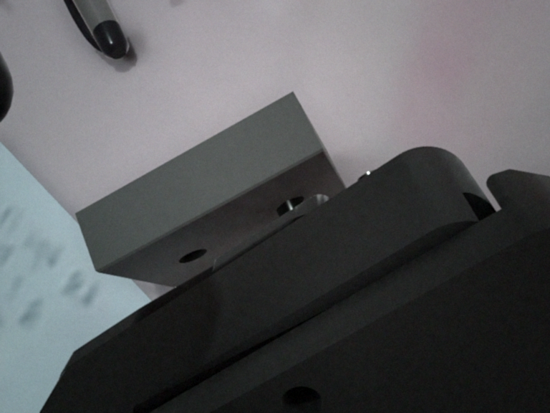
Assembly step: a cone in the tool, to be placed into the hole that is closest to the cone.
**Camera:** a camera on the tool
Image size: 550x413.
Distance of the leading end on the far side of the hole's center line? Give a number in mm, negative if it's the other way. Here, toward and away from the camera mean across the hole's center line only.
-1.5
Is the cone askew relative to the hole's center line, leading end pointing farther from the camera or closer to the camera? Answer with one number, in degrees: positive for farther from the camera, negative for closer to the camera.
+6
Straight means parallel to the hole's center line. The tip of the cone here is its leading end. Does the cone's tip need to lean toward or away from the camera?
It needs to lean toward the camera.
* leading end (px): (289, 204)
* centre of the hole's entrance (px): (290, 204)
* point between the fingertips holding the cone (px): (308, 236)
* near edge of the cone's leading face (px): (286, 199)
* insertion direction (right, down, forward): [-0.41, -0.86, 0.31]
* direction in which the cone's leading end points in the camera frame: [-0.40, -0.82, 0.41]
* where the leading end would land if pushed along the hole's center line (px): (288, 203)
